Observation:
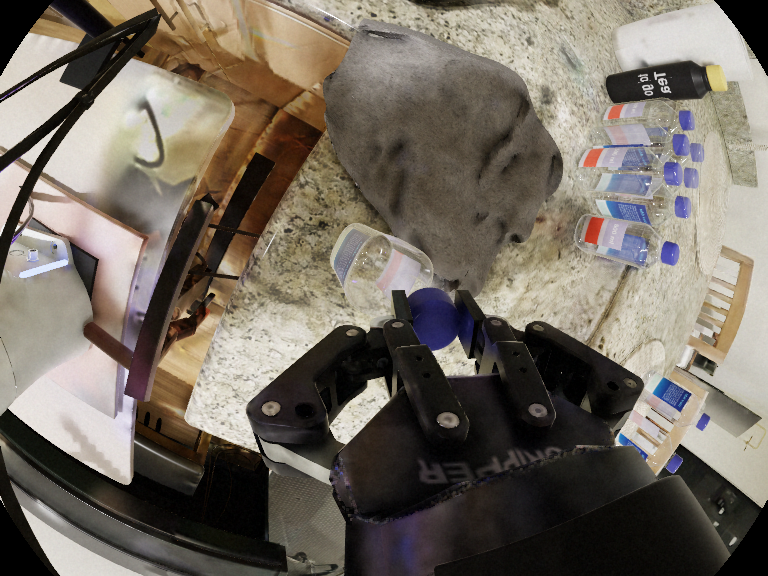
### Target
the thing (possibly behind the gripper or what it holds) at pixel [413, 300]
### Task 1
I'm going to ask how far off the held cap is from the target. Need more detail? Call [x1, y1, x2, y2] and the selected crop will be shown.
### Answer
[350, 240, 460, 350]
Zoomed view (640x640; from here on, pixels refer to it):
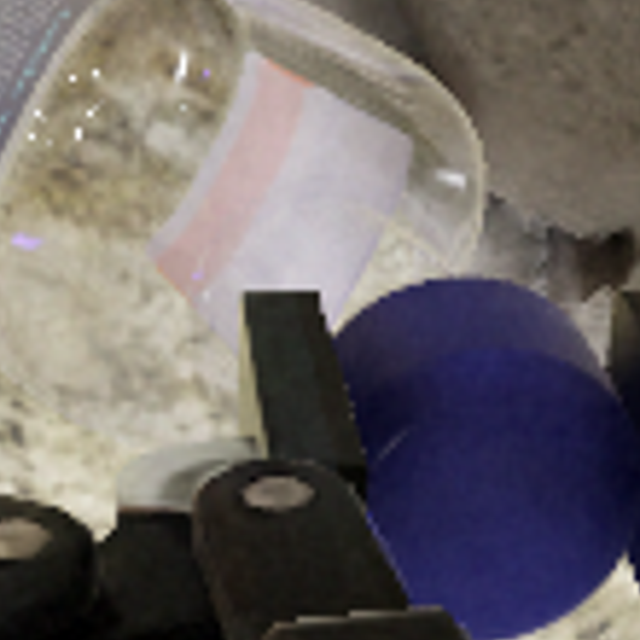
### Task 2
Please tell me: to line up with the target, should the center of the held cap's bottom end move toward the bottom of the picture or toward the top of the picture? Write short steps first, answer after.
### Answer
Leading end at [451, 421], target at [368, 354]
Gap along the axis ≈ 13.9 mm
Pushed straight on, it lands at [400, 375]
Its miss has a component of 23.8 px toward the bottom of the picture
Scale that way ≈ 9.0 px/mm
Offset = 23.8 / 9.0 = 2.6 mm
So: Up
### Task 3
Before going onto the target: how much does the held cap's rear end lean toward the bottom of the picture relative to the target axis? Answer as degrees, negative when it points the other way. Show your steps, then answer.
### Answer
Leading end at [451, 421]
20 mm back along its center line: [490, 523]
If it were straight, that would be at [538, 500]
The difference has a component of 19.4 px toward the bottom of the picture
At about 10.31 px/mm, that's 19.4 / 10.31 = 1.9 mm
Its rear end leans asin(1.9 / 20) = 5° that way, so its leading end points toward the top of the picture
So: +5
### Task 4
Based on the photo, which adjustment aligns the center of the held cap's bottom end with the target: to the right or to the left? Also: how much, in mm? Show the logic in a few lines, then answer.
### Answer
Leading end at [451, 421], target at [368, 354]
Gap along the axis ≈ 13.9 mm
Pushed straight on, it lands at [400, 375]
Its miss has a component of 33.0 px to the right
Scale that way ≈ 8.95 px/mm
Offset = 33.0 / 8.95 = 3.7 mm
So: Left, 3.7 mm
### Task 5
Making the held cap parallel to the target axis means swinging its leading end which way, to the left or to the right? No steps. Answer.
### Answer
Left
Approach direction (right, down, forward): [-0.26, -0.28, 0.92]
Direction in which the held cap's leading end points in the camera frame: [-0.05, -0.38, 0.92]
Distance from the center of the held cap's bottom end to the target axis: 4.5 mm
